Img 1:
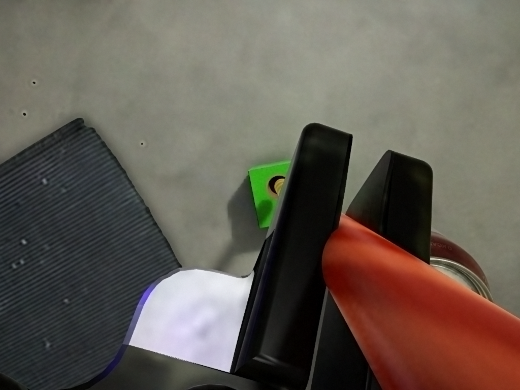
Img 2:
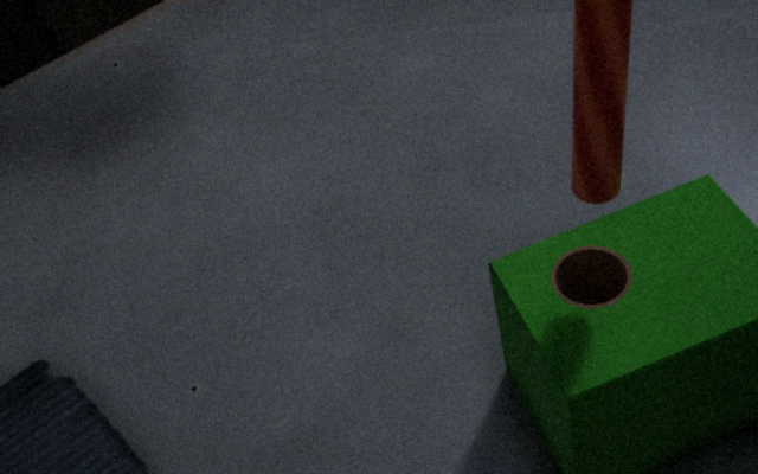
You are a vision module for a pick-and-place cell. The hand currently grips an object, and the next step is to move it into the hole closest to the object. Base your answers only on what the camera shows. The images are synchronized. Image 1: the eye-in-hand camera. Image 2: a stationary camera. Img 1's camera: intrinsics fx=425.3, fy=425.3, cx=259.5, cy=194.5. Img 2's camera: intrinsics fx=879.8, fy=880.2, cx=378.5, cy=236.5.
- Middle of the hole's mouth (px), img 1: [279, 187]
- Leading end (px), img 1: [282, 186]
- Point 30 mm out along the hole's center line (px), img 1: [277, 193]
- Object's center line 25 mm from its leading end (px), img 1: [284, 189]
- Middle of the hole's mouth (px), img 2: [591, 276]
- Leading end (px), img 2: [595, 189]
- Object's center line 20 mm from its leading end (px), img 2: [599, 99]
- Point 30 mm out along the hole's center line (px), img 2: [587, 169]
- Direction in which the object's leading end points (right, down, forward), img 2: [0.14, 0.70, 0.70]
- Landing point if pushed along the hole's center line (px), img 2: [597, 263]
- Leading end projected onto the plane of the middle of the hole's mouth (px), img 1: [282, 182]

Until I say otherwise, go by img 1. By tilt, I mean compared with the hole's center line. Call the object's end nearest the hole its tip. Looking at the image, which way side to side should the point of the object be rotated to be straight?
Right

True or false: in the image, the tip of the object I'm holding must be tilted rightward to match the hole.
True

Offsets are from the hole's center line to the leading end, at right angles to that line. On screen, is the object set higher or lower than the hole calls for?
higher

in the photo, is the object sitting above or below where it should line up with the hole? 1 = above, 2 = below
1

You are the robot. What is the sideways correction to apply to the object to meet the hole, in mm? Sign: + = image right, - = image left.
-2 mm

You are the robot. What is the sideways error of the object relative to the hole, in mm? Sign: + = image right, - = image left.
+2 mm

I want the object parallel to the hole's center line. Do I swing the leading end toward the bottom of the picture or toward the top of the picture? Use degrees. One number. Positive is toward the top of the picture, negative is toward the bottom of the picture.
3

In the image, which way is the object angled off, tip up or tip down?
Tip down

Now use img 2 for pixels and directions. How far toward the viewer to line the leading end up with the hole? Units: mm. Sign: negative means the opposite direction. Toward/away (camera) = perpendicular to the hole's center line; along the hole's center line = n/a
3

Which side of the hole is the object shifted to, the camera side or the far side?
The far side, 3 mm.
